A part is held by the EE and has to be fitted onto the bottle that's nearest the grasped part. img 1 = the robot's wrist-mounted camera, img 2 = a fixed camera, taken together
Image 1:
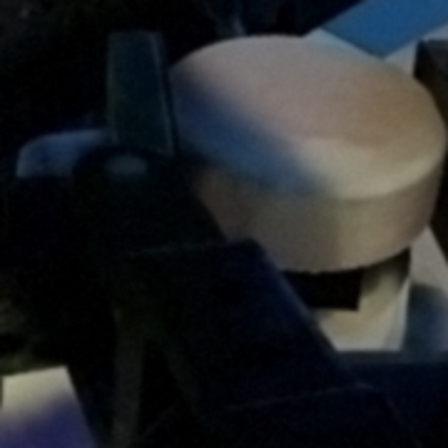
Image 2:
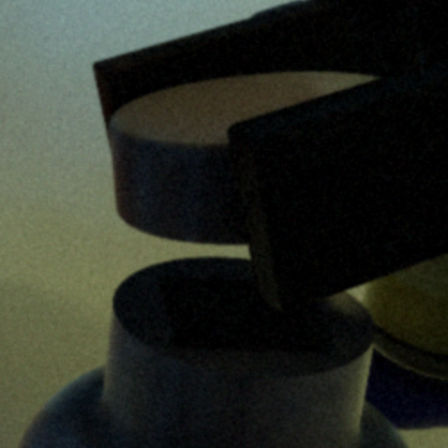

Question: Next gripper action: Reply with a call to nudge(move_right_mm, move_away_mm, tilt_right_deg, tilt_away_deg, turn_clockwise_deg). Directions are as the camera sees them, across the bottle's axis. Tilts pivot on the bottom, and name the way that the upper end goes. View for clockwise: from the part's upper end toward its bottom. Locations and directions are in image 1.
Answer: nudge(0.1, 1.7, -9, -9, 0)
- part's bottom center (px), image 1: [292, 180]
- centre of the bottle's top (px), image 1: [294, 251]
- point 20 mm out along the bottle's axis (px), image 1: [292, 154]
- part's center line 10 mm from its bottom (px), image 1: [302, 120]
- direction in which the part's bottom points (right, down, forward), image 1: [-0.05, 0.89, 0.45]
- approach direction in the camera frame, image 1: [0.13, 0.81, 0.56]
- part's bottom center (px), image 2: [273, 197]
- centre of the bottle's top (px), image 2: [244, 312]
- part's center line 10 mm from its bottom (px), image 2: [267, 122]
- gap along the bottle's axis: 1.65 cm
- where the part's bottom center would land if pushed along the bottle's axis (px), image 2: [257, 312]
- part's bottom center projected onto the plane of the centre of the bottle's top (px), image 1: [293, 260]
